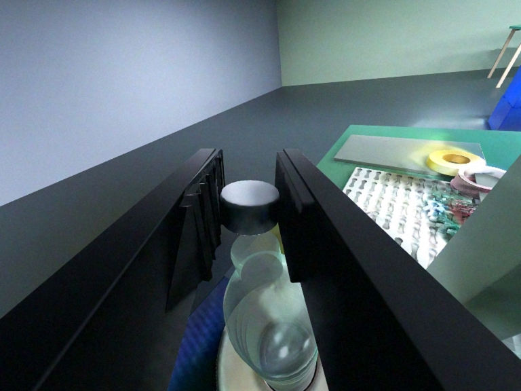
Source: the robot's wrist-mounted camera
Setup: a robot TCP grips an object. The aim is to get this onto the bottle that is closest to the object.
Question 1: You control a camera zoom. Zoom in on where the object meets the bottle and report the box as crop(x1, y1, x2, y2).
crop(190, 160, 340, 310)
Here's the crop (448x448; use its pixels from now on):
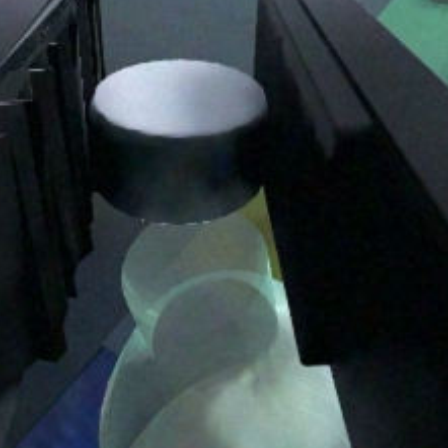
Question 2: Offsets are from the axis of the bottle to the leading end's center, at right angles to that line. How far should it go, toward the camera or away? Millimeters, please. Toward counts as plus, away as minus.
+8.6 mm
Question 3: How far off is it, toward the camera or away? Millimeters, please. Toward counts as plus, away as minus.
-8.6 mm
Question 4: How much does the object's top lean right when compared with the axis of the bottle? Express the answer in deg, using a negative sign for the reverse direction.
13
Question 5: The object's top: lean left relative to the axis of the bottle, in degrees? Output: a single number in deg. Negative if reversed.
-13
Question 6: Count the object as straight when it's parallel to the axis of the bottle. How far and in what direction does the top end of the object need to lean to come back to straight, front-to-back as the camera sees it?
9° toward the camera
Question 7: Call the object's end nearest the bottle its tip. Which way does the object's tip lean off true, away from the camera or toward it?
Toward
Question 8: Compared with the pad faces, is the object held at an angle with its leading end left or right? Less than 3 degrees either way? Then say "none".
none
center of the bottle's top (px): (194, 262)
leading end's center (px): (179, 175)
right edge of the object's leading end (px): (259, 166)
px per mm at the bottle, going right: 6.8
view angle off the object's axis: 56 degrees
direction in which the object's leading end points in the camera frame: [-0.02, 0.89, 0.45]
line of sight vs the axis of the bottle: 37 degrees
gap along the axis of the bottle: 9.6 mm
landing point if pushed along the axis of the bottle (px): (191, 216)
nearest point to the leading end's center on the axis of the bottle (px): (181, 221)
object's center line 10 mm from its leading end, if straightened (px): (165, 125)
